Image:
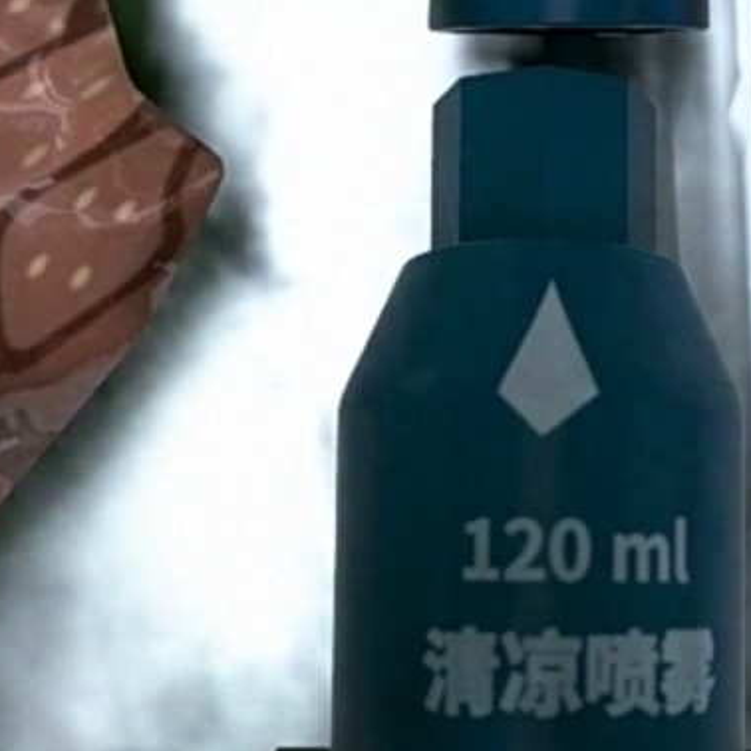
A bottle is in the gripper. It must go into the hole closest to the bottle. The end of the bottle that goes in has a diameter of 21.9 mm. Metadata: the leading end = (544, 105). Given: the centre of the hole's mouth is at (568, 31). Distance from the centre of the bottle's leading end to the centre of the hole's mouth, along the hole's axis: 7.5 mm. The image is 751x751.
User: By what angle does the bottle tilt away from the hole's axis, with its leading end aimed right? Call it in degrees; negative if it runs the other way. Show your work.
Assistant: Leading end at (544, 105)
50 mm back along its center line: (539, 579)
If it were straight, that would be at (547, 554)
The difference has a component of 6.2 px left
At about 9.14 px/mm, that's 6.2 / 9.14 = 0.7 mm
Its tail end leans asin(0.7 / 50) = 1° that way, so its leading end points right
=> 1
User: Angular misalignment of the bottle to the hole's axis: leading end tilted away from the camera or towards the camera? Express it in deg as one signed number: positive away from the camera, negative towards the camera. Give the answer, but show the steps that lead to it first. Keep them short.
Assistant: If it were straight, the bottle would be seen about 91° from end-on
It's seen about 71° from end-on
Its tail end leans 91 - 71 = 20° towards the camera, so its leading end points away from the camera
=> 20
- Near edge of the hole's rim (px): (569, 26)
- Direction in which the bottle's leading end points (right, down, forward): [0.01, -1.00, 0.07]
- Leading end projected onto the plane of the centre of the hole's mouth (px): (543, 31)
